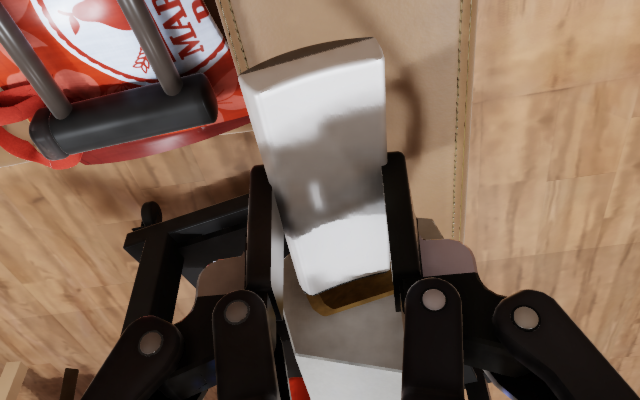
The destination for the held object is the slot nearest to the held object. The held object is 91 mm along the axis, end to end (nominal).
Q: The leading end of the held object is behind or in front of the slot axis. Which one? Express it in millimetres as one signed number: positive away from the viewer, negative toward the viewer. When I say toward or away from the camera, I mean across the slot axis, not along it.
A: -0.5
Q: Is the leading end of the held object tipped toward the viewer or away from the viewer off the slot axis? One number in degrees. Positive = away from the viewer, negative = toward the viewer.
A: 6.6
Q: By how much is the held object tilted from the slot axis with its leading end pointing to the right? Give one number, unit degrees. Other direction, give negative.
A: -1.2
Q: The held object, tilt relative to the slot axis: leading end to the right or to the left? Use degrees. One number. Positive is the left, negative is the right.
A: 1.2
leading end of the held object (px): [345, 275]
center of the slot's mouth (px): [368, 280]
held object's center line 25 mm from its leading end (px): [339, 234]
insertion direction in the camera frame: [0.15, 0.69, 0.71]
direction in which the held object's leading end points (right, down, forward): [0.12, 0.61, 0.79]
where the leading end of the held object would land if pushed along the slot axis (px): [347, 285]
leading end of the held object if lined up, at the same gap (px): [367, 270]
